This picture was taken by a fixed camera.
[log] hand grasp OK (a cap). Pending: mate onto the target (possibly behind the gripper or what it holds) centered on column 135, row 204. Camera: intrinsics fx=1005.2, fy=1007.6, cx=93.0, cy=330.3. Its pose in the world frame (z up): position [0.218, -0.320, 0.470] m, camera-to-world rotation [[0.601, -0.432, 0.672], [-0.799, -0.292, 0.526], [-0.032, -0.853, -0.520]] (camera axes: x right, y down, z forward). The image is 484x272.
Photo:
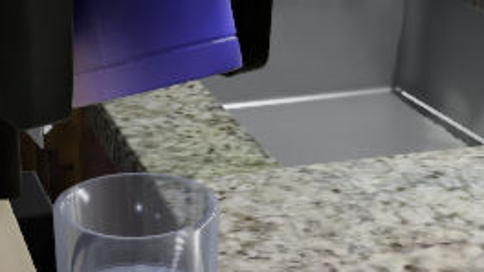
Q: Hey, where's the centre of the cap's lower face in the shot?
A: [135, 91]

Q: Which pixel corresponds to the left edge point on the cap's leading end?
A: [31, 115]

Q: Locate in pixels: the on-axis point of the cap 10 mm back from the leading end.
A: [120, 20]

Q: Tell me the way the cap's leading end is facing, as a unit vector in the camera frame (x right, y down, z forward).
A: [0.22, 0.95, 0.24]

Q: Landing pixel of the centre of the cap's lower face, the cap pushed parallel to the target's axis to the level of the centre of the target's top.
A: [137, 203]

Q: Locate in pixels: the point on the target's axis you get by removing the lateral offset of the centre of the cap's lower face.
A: [134, 92]

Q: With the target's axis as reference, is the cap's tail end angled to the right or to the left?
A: left

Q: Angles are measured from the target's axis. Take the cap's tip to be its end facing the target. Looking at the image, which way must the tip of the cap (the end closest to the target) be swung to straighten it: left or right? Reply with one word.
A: left

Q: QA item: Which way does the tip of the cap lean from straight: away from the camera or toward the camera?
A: The tip leans 17° toward the camera.

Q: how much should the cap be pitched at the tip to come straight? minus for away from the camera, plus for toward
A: -17°

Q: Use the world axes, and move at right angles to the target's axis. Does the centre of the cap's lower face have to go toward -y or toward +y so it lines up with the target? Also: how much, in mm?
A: 0.0 mm

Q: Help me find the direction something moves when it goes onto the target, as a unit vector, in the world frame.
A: [0.00, 0.00, -1.00]

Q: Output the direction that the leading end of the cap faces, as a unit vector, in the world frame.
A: [-0.12, -0.33, -0.94]

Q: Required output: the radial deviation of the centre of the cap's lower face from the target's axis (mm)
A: 0.4 mm

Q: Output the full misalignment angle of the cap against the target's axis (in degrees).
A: 20°
